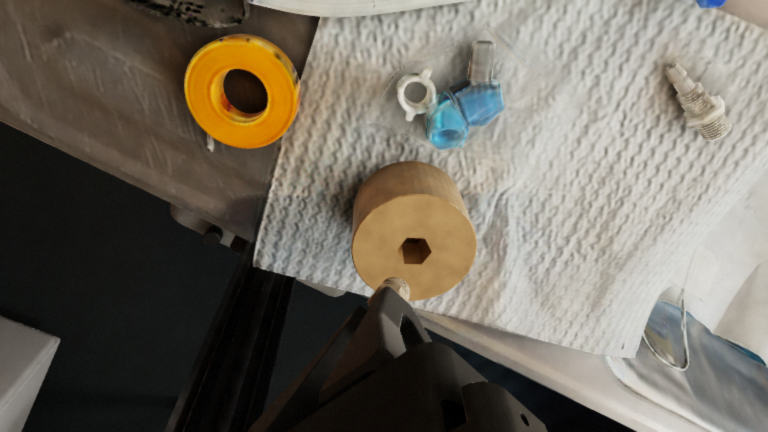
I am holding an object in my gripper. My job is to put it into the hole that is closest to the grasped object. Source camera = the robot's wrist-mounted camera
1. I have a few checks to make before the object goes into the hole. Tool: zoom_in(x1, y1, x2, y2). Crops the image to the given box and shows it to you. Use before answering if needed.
zoom_in(320, 210, 470, 360)
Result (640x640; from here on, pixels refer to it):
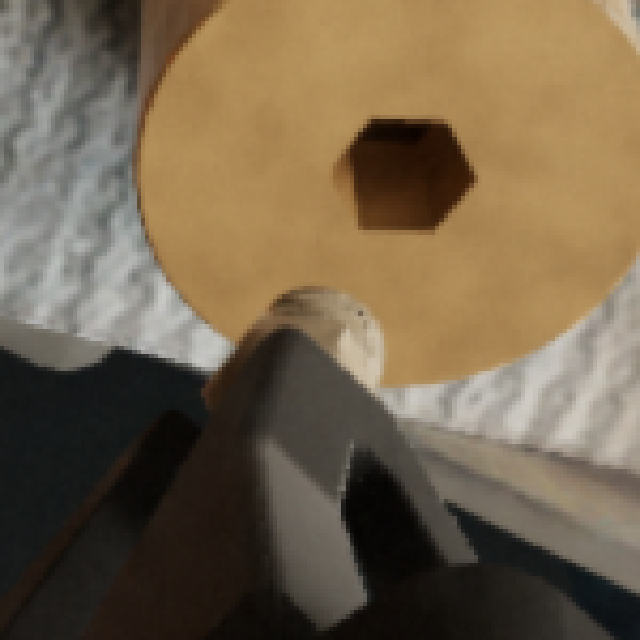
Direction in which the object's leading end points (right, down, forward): [0.22, -0.20, 0.95]
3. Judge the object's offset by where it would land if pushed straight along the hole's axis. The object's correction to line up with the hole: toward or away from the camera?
Away
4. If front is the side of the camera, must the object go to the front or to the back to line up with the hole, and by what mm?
To the back, 2.6 mm.
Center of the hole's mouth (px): [402, 176]
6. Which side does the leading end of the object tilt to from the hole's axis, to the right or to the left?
Right
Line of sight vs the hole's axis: 33°
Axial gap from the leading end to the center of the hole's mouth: 33.9 mm
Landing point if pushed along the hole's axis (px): [306, 168]
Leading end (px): [321, 346]
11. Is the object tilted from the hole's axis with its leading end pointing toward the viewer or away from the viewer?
Away
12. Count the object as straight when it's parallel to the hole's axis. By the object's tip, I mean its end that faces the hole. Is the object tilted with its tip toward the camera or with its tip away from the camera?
It's tilted 18° with its tip away from the camera.
